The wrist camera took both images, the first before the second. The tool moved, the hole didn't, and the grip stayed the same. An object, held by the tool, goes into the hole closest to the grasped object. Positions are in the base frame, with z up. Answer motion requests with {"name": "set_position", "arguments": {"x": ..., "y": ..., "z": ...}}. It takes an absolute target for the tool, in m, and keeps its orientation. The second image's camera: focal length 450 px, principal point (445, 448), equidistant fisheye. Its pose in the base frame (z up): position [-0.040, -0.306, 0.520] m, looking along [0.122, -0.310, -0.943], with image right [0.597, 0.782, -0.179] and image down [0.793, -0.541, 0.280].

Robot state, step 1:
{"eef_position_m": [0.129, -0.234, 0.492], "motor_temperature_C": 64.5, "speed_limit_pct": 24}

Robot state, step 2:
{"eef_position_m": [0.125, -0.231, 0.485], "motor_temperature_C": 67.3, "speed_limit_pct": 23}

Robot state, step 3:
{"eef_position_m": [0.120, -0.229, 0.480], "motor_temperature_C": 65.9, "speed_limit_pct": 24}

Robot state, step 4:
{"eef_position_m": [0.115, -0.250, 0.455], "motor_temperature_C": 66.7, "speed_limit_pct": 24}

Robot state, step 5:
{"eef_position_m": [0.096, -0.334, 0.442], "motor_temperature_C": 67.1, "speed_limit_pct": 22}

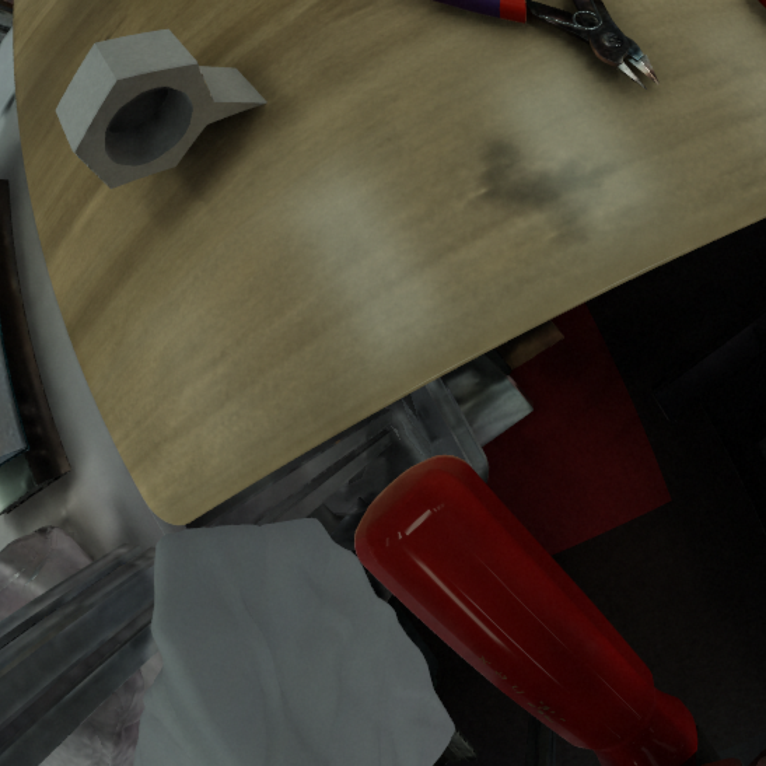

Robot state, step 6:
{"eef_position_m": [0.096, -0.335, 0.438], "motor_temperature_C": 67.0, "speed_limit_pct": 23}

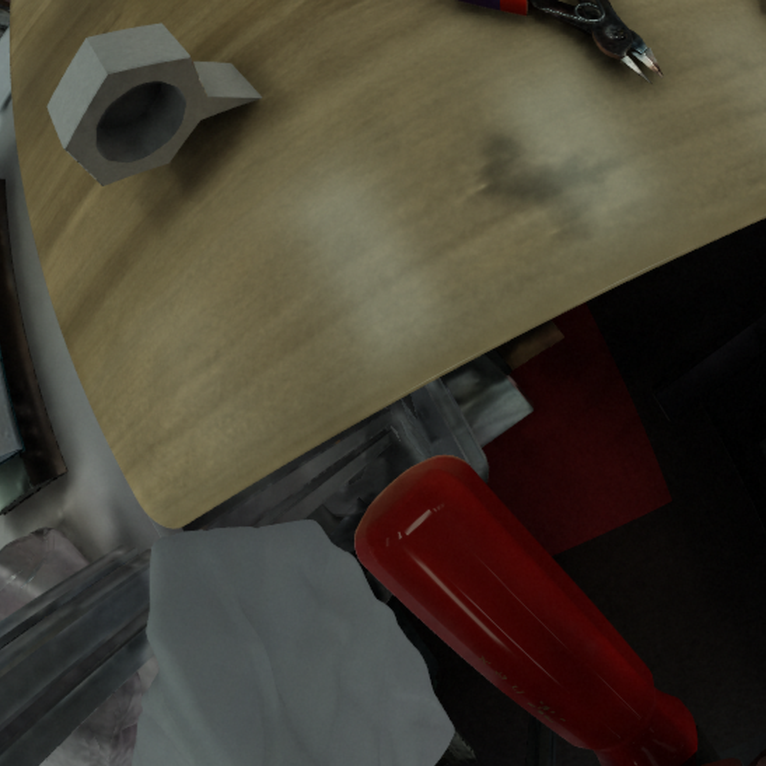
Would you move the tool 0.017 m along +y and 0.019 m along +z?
{"name": "set_position", "arguments": {"x": 0.096, "y": -0.318, "z": 0.457}}
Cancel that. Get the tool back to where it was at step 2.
{"name": "set_position", "arguments": {"x": 0.125, "y": -0.231, "z": 0.485}}
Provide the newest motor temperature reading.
67.0 C
